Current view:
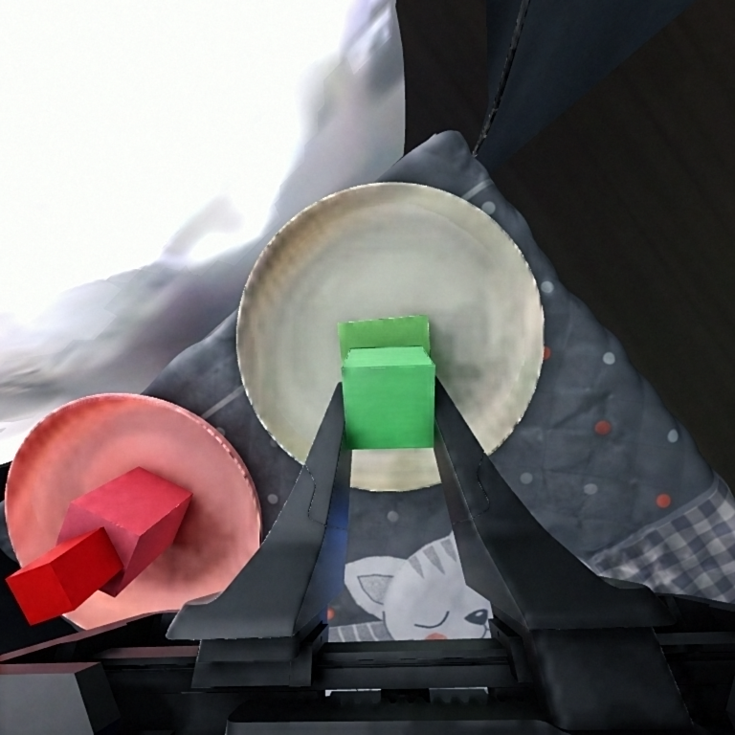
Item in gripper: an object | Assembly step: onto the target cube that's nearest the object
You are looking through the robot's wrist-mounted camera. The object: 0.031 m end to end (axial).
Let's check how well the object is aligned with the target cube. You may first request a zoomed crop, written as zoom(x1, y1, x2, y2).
zoom(310, 240, 520, 450)
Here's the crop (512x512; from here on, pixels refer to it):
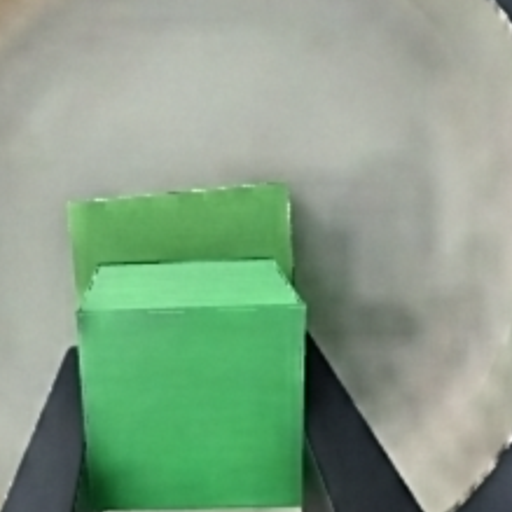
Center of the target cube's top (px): [185, 301]
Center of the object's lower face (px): [187, 342]
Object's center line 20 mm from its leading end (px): [191, 383]
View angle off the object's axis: 19°
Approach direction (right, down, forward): [0.06, -0.11, 0.99]
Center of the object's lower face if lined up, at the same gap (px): [185, 318]
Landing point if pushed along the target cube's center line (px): [186, 320]
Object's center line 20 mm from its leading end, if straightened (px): [187, 362]
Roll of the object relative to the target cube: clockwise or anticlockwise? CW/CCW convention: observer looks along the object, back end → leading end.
Clockwise
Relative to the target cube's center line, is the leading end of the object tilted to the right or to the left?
Left
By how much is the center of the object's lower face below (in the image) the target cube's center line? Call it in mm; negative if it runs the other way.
4
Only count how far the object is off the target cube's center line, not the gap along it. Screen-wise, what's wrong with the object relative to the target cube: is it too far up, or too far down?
It's too far down on the screen.
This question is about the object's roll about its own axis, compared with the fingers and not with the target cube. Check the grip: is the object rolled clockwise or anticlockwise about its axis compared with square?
Clockwise
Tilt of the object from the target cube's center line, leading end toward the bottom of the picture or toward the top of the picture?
Up
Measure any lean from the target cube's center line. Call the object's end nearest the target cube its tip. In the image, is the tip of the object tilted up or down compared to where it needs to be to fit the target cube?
up
